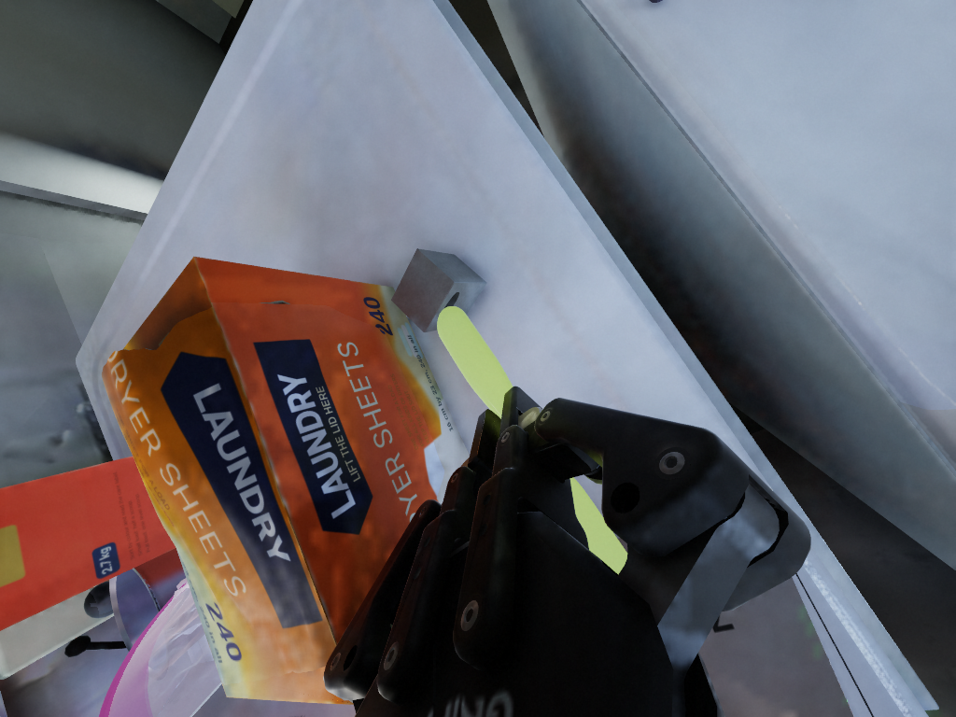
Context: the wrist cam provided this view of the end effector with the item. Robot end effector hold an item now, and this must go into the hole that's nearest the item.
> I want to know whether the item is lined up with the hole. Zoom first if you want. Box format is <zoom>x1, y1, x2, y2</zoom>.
<zoom>410, 250, 580, 420</zoom>
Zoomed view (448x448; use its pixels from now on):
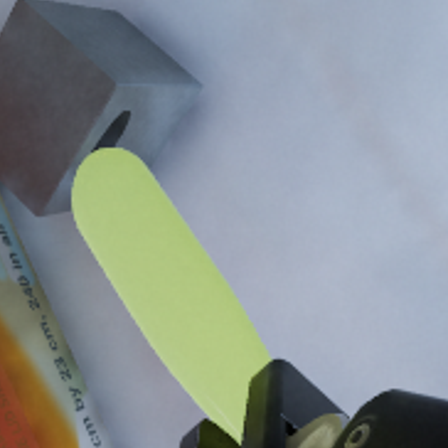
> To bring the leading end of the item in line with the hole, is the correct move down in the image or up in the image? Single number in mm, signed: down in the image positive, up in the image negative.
-3
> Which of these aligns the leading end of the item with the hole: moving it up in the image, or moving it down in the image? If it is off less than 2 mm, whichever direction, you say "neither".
Up
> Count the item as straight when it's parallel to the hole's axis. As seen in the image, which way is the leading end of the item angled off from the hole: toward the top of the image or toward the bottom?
top
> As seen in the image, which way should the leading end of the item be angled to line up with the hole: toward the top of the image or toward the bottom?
bottom
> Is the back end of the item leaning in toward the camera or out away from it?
toward
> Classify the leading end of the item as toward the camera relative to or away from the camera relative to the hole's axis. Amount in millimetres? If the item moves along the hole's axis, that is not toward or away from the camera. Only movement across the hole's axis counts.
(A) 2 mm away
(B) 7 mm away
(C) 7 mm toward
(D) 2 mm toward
C
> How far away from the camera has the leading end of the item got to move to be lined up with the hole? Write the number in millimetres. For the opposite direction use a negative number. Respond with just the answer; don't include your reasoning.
7
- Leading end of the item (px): (87, 159)
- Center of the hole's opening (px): (101, 152)
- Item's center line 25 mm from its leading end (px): (145, 249)
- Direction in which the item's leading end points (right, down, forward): [-0.52, -0.80, 0.31]
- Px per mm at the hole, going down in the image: 4.4
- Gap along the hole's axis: 2 mm
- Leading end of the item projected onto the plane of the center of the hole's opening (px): (81, 154)
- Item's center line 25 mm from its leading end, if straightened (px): (167, 235)
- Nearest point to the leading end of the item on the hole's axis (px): (106, 156)
